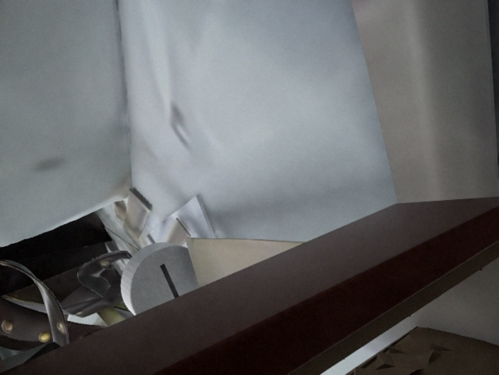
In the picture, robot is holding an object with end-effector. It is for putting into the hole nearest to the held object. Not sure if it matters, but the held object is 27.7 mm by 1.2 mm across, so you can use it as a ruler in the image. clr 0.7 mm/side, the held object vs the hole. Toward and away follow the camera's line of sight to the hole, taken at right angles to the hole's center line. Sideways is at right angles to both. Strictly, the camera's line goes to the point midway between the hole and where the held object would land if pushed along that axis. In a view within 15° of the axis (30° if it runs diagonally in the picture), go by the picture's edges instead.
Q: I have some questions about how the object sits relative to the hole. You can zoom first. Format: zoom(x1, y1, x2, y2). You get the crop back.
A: zoom(110, 180, 270, 340)
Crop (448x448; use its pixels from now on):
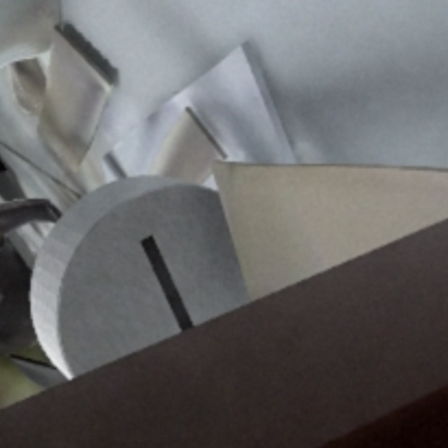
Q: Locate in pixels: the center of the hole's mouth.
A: (176, 303)
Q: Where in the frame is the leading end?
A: (232, 229)
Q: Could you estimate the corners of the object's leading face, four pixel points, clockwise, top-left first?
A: (208, 161), (214, 159), (255, 297), (250, 299)
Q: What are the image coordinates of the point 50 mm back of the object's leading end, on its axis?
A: (320, 247)
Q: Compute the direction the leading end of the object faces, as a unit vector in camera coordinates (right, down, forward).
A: [-0.40, 0.12, 0.91]
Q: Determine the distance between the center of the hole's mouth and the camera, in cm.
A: 22.2 cm
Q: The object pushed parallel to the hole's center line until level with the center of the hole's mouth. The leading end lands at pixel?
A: (211, 222)
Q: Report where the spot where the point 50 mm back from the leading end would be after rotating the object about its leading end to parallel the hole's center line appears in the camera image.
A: (360, 273)
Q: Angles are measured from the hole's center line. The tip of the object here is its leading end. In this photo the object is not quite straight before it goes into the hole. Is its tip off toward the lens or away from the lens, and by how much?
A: Away from the lens, 9.1°
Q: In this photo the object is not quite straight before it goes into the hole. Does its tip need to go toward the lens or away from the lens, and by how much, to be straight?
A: Toward the lens, 9.1°
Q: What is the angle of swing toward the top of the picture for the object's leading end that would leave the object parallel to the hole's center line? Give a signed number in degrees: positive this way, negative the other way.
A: 1.1
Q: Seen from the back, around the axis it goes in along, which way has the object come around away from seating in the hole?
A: Clockwise
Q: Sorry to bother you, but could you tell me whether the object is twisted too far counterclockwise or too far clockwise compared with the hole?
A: Clockwise
